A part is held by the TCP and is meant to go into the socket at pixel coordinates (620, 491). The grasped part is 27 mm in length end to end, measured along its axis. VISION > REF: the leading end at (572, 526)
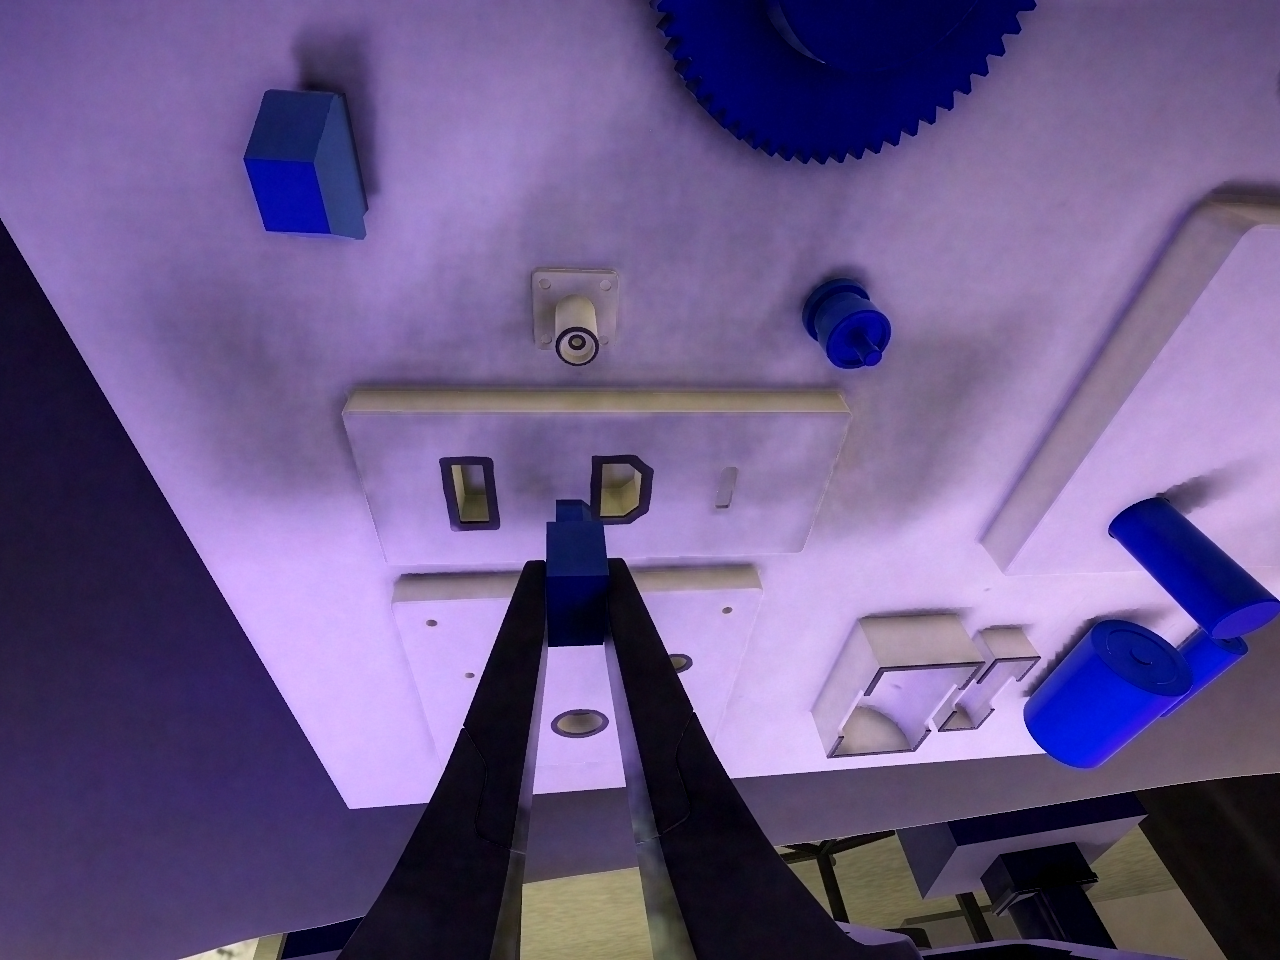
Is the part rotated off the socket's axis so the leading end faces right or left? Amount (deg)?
1 deg left
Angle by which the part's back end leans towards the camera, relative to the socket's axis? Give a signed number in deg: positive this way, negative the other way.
5
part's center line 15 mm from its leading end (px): (574, 571)
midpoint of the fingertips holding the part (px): (567, 568)
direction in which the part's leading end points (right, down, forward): [-0.12, -0.59, 0.80]
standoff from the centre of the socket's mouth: 12 mm
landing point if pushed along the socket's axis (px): (571, 493)
